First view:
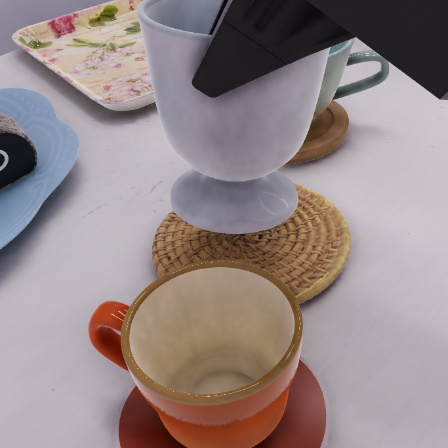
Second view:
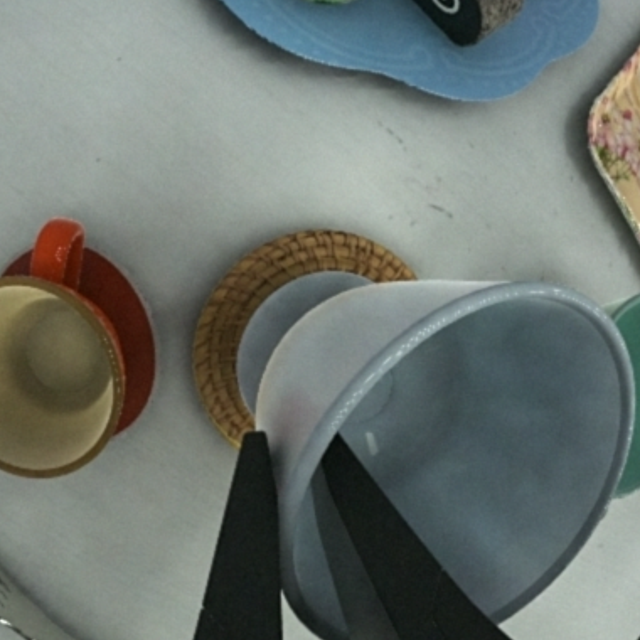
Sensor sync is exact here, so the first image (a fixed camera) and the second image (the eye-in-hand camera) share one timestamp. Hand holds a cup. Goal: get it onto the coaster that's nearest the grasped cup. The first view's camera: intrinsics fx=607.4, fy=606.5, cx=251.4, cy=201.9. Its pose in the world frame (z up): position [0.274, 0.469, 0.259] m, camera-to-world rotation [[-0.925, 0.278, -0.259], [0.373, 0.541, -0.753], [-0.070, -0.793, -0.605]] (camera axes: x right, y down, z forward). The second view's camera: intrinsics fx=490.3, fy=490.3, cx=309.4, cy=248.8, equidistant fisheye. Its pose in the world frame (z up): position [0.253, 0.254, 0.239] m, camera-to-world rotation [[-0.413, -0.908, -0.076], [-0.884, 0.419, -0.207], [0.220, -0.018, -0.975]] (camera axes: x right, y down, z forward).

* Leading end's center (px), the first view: (234, 196)
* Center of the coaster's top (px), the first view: (250, 234)
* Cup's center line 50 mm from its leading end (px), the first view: (235, 106)
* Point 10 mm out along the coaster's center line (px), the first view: (249, 220)
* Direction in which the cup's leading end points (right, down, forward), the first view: [-0.03, 0.84, 0.54]
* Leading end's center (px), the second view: (328, 362)
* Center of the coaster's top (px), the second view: (325, 360)
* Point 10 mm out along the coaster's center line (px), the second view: (331, 365)
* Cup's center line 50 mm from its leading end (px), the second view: (393, 417)
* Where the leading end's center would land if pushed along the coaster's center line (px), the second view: (309, 347)
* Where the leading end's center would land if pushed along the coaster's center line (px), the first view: (239, 242)

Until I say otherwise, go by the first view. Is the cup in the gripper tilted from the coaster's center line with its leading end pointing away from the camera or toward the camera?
Toward

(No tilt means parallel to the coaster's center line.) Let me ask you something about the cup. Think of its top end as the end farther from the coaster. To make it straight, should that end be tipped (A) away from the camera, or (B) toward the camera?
B

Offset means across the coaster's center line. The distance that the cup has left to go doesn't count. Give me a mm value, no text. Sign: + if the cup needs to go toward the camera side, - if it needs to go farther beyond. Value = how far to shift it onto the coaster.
-6

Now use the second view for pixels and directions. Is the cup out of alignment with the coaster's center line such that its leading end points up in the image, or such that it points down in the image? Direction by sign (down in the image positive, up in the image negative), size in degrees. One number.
-6

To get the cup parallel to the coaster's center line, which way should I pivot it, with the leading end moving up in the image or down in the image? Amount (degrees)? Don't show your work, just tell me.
Down, 6 degrees

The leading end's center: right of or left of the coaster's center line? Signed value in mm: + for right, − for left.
-7
